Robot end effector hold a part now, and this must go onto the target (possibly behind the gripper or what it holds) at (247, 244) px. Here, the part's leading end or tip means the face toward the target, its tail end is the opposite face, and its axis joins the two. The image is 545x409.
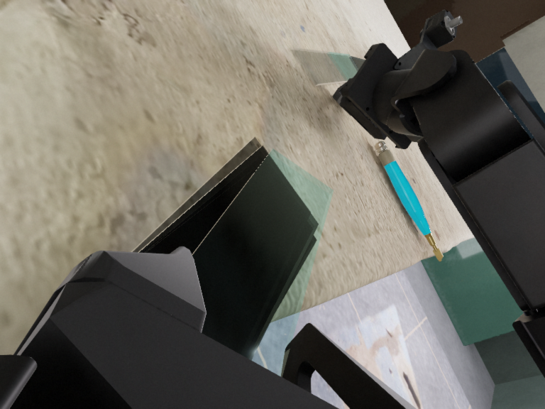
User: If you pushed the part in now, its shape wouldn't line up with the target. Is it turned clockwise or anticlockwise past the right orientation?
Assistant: It's turned anticlockwise past it.
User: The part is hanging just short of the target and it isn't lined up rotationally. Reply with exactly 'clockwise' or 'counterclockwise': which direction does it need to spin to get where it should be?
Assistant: clockwise
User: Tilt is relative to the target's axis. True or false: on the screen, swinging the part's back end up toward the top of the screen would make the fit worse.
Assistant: True
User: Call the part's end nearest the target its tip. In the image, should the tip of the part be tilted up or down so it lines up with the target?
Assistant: up
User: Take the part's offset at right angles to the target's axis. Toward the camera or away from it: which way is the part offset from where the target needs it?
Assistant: Away
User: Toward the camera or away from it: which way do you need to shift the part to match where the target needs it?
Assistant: Toward
